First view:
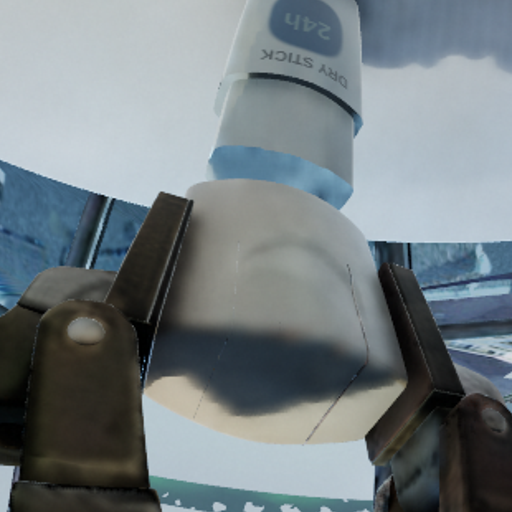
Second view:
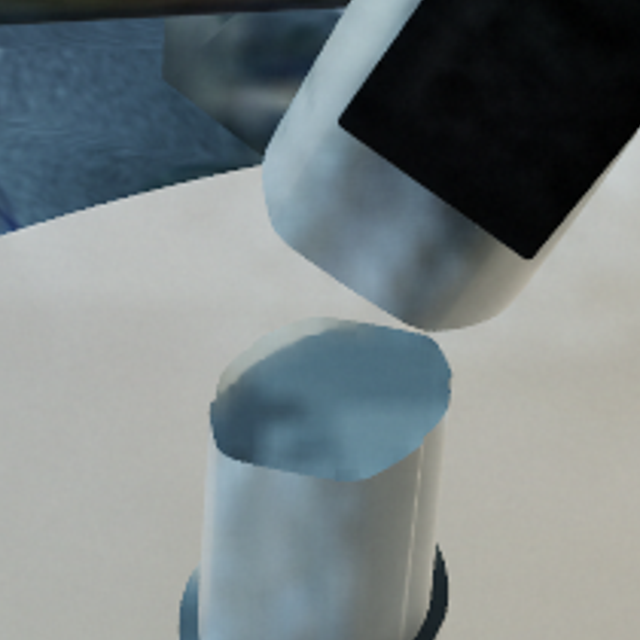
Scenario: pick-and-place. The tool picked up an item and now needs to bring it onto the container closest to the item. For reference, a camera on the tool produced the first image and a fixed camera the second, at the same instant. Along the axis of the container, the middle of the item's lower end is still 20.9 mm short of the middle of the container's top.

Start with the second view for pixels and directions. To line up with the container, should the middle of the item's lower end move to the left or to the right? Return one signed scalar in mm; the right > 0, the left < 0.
-5.0
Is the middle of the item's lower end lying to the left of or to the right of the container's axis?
Right
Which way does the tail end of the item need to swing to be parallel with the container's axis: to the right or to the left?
Left
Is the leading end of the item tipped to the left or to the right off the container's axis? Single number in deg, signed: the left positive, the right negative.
26
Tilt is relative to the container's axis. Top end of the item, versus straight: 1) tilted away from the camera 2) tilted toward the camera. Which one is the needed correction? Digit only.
1
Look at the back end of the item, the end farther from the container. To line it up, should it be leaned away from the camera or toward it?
Away
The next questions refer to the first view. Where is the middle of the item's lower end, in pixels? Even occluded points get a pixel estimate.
(270, 240)
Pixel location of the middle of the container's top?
(278, 184)
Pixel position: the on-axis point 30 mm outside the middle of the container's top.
(265, 284)
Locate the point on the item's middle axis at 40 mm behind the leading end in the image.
(270, 372)
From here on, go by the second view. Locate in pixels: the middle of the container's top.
(334, 388)
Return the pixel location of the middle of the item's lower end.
(397, 214)
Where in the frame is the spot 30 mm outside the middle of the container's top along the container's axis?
(356, 128)
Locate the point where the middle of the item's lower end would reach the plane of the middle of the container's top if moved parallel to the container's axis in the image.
(379, 391)
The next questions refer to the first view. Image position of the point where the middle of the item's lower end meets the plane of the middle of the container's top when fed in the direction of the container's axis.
(279, 172)
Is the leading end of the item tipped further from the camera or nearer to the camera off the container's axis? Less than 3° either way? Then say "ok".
Further
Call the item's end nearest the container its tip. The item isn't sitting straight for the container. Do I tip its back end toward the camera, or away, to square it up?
Away
